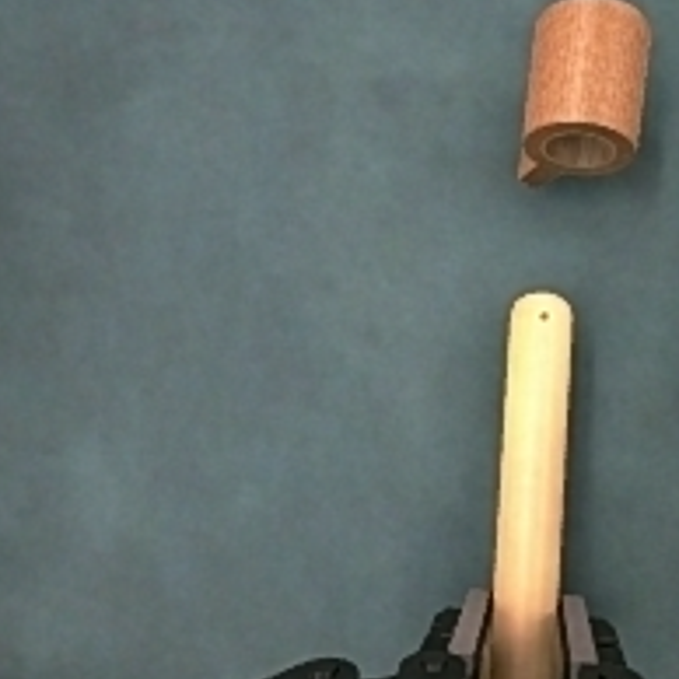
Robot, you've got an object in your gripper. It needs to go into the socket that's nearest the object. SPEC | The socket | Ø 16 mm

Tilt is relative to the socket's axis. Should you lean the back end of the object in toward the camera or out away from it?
away

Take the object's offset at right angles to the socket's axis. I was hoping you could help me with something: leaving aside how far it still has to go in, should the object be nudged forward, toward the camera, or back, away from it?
forward

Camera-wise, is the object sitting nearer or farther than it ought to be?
farther

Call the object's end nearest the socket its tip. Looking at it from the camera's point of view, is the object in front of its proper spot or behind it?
behind

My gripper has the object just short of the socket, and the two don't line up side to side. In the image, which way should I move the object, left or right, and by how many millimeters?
Right, 5 mm

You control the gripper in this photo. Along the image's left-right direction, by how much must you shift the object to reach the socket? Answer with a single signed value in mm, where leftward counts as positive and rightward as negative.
-5 mm

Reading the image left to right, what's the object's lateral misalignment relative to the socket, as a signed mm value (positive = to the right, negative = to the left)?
-5 mm

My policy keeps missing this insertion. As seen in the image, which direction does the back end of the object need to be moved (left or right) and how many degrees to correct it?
Left, 3 degrees

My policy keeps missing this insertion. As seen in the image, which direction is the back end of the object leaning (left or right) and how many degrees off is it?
Right, 3 degrees

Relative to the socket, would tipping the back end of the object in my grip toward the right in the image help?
No
